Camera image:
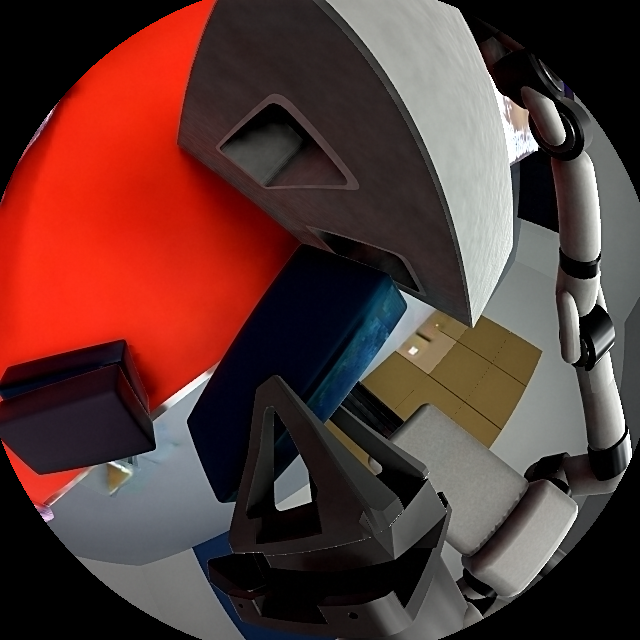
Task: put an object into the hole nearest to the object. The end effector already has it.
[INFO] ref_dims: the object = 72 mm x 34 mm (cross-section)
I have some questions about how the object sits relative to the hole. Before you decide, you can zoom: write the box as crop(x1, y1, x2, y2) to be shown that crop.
crop(140, 210, 460, 530)
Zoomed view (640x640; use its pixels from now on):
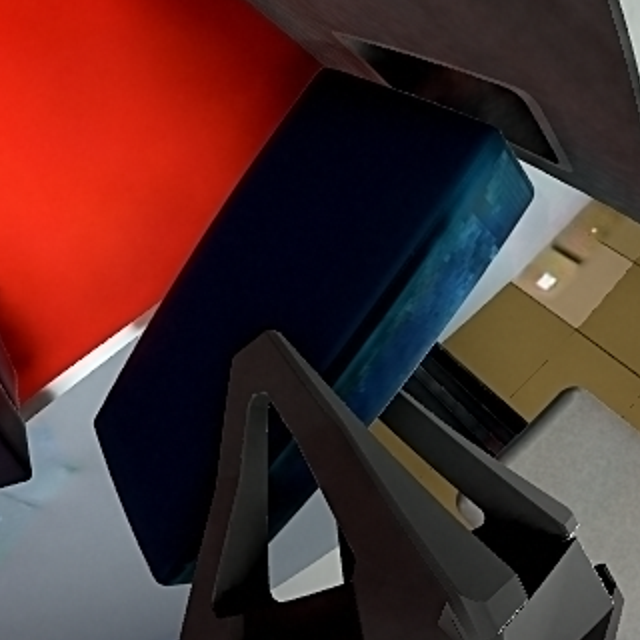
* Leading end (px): (423, 118)
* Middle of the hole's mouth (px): (441, 91)
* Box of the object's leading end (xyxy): [323, 61, 539, 189]
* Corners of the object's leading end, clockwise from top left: (323, 61), (501, 124), (539, 189), (377, 115)
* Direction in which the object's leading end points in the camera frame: [0.57, -0.82, -0.01]
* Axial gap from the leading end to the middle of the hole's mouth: 9 mm
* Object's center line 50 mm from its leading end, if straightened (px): (323, 260)
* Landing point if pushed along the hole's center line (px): (442, 92)
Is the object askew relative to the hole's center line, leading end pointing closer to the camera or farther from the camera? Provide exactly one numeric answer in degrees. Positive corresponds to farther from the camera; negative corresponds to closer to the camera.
3
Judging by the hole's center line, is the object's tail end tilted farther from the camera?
No
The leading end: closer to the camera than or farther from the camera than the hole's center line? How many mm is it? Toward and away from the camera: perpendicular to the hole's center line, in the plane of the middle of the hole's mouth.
Hard to tell from this view: probably between 2 mm closer and 8 mm farther. A closer look or another angle would help.
